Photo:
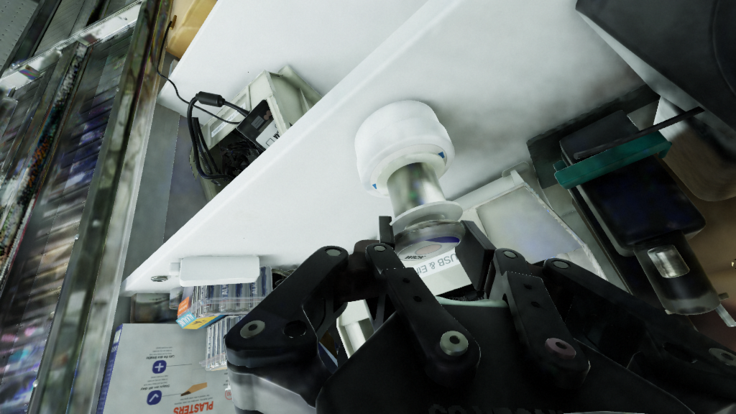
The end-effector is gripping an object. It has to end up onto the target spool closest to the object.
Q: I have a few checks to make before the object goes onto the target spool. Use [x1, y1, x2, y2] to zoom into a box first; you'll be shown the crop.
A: [340, 170, 490, 320]
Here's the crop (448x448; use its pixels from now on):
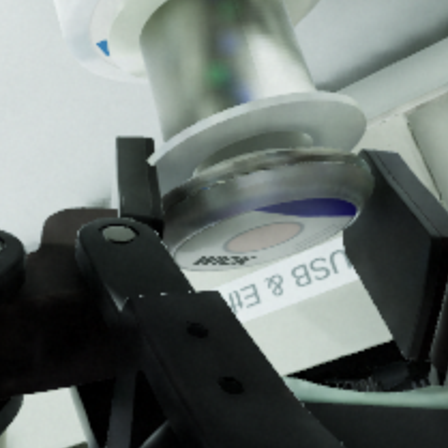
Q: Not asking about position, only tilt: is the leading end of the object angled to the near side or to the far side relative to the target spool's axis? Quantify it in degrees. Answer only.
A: 0°
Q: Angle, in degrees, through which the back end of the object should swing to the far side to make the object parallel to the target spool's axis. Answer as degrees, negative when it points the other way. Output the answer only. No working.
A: 0
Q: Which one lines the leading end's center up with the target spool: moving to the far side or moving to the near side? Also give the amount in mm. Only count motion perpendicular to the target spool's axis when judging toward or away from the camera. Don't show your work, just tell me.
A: 6 mm to the near side
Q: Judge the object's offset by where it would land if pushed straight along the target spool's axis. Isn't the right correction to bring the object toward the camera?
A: Yes
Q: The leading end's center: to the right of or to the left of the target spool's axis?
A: Left
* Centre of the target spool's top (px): [253, 163]
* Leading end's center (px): [245, 181]
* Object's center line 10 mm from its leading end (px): [261, 231]
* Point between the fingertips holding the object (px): [245, 187]
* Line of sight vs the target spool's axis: 69°
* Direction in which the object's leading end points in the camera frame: [-0.20, -0.87, 0.46]
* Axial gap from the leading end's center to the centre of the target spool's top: 1 mm
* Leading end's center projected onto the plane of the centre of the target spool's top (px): [244, 177]
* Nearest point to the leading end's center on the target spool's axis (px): [254, 166]
